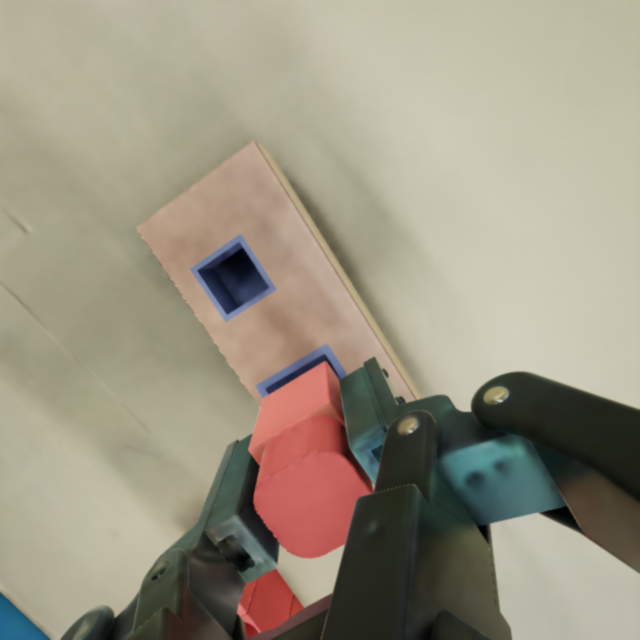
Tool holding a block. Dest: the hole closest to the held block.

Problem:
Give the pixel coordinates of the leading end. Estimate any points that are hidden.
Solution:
(314, 409)
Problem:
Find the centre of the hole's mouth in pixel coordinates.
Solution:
(314, 401)
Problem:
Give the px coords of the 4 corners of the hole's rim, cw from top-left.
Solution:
(264, 388), (324, 353), (364, 414), (304, 446)
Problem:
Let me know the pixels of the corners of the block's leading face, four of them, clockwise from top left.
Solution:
(261, 398), (325, 360), (365, 421), (303, 456)
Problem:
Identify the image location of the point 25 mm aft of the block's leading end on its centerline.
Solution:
(314, 441)
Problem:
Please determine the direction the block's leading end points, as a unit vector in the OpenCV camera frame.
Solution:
[-0.02, -0.22, 0.98]
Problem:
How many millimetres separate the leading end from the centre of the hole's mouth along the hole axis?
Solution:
12.1 mm
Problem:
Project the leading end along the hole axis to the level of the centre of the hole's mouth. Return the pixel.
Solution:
(317, 398)
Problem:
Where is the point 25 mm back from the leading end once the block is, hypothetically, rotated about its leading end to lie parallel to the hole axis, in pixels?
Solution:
(306, 440)
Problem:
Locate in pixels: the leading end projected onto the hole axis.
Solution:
(310, 413)
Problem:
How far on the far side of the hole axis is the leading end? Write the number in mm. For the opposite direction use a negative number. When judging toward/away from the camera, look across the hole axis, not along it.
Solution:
-1.9
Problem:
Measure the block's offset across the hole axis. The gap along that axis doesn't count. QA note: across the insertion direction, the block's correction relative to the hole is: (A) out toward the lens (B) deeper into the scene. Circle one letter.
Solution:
B
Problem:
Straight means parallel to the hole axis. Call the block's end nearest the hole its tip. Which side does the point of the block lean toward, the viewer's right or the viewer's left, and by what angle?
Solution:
The viewer's left, 7°
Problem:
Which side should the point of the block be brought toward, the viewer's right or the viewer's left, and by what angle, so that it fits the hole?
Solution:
The viewer's right, 7°
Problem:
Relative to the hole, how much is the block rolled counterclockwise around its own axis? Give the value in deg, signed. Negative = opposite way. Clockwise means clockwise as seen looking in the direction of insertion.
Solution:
-1
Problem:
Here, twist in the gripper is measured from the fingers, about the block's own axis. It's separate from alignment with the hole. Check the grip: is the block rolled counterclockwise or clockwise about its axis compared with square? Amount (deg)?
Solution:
1 deg clockwise
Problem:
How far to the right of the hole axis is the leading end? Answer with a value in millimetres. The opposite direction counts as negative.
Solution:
1.0
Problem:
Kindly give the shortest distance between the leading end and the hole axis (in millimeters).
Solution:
2.1
